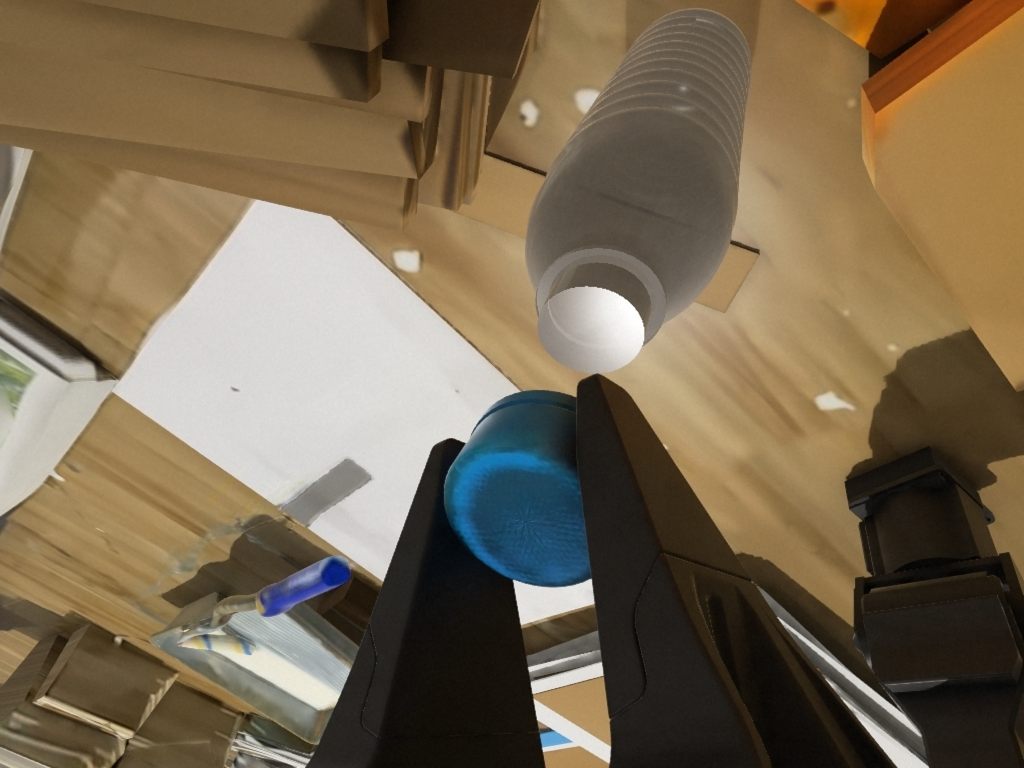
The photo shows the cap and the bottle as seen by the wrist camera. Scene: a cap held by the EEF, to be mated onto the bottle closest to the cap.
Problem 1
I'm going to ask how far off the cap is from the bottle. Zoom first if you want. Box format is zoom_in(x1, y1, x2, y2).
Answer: zoom_in(390, 200, 830, 640)
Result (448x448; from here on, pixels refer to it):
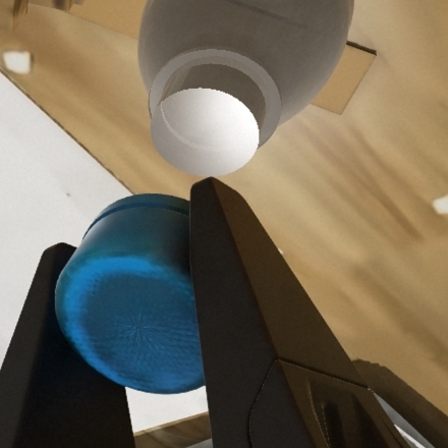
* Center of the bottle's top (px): [203, 134]
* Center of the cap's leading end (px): [166, 269]
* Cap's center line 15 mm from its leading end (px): [141, 323]
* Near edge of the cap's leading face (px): [186, 198]
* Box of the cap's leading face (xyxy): [84, 193, 254, 336]
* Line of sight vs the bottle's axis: 37°
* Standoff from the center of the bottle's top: 48 mm
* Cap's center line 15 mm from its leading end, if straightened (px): [149, 336]
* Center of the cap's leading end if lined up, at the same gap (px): [164, 285]
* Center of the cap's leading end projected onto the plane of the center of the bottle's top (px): [205, 119]
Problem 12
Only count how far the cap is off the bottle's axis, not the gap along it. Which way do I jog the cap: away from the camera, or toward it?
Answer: away
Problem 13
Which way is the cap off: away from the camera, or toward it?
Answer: toward
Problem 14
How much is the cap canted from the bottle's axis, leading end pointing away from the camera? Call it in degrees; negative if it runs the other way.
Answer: 9
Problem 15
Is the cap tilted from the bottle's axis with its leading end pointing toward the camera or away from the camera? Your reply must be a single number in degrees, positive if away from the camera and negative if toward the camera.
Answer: 9
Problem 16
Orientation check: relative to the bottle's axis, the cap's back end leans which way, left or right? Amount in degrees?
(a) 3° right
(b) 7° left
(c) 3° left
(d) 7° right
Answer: b
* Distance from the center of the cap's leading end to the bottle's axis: 5 mm
